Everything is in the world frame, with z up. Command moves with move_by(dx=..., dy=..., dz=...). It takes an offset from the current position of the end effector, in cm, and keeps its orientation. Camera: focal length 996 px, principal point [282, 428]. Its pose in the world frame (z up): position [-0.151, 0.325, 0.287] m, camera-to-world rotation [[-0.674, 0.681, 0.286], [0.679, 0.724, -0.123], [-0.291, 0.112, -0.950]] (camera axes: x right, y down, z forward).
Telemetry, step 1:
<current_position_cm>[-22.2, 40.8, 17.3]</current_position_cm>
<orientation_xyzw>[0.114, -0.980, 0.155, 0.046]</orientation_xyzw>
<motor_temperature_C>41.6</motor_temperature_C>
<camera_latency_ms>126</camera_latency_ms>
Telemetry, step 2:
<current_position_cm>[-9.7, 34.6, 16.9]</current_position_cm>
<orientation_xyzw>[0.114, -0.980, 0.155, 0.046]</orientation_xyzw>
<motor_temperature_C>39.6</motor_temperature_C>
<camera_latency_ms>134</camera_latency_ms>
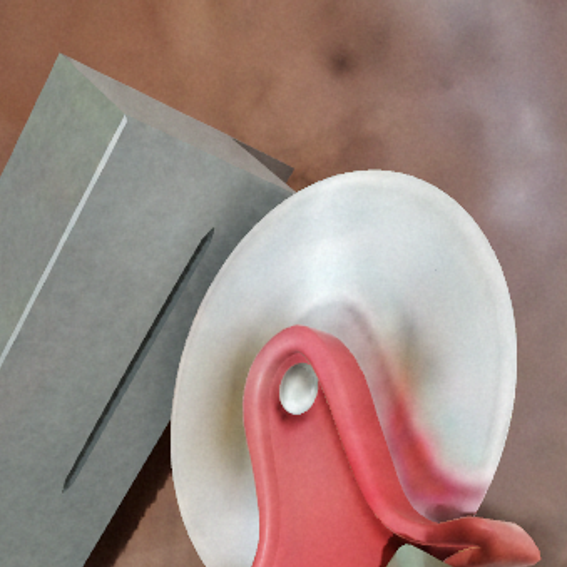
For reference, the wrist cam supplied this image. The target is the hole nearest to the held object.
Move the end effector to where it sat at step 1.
move_by(dx=-12.5, dy=6.2, dz=0.4)
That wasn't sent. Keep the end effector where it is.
move_by(dx=0.0, dy=0.0, dz=0.0)
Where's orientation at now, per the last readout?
[0.114, -0.980, 0.155, 0.046]
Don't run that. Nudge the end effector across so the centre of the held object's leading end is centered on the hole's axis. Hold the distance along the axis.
move_by(dx=2.3, dy=0.3, dz=0.1)
